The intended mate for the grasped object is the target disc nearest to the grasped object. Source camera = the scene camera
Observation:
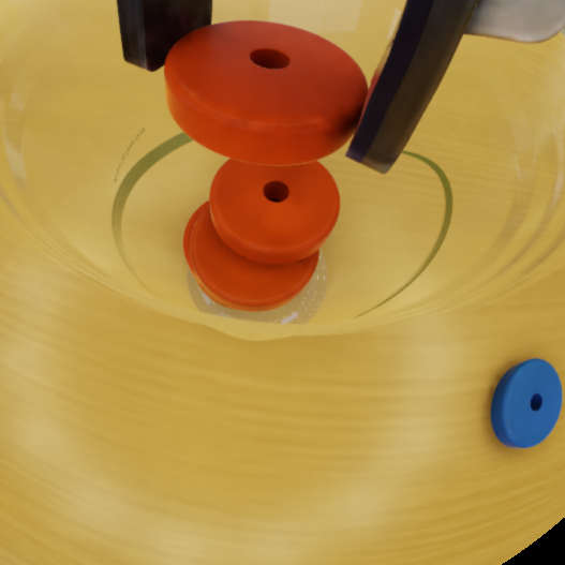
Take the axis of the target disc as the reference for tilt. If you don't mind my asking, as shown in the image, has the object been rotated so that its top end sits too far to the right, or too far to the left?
Its top end sits 4° too far to the right.
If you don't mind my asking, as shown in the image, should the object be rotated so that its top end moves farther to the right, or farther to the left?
Its top end should move 4° farther to the left.
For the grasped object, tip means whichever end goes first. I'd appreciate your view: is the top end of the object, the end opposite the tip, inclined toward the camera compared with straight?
No
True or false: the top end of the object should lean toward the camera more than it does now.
True
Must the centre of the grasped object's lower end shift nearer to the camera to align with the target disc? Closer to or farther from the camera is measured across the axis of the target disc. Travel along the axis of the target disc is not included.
No
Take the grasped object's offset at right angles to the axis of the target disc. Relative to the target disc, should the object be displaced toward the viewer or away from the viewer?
Away from the viewer
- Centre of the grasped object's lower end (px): (263, 98)
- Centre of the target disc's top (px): (276, 191)
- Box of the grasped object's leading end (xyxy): [167, 52, 355, 170]
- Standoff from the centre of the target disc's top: 34.7 mm
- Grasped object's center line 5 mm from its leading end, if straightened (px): (264, 77)
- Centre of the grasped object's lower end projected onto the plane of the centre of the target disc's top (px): (256, 198)
